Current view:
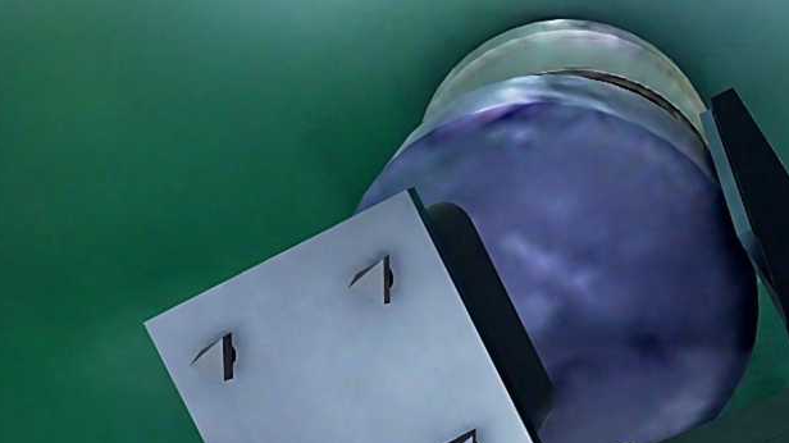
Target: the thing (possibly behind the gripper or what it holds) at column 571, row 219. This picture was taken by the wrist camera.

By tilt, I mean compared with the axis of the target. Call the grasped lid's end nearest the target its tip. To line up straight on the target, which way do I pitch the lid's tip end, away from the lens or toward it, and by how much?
Toward the lens, 2°
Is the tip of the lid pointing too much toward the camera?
No
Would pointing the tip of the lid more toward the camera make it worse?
No
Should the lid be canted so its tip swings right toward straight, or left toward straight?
Left
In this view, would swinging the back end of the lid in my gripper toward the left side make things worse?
Yes
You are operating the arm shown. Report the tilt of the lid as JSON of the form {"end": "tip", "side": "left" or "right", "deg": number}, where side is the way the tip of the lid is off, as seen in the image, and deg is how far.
{"end": "tip", "side": "right", "deg": 6}
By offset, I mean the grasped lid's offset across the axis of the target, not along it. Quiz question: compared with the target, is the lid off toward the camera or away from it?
Toward it
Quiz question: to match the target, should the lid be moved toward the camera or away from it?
Away from it
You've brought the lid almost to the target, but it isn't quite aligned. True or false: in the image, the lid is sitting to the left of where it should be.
True
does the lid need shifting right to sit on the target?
yes
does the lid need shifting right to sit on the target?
yes
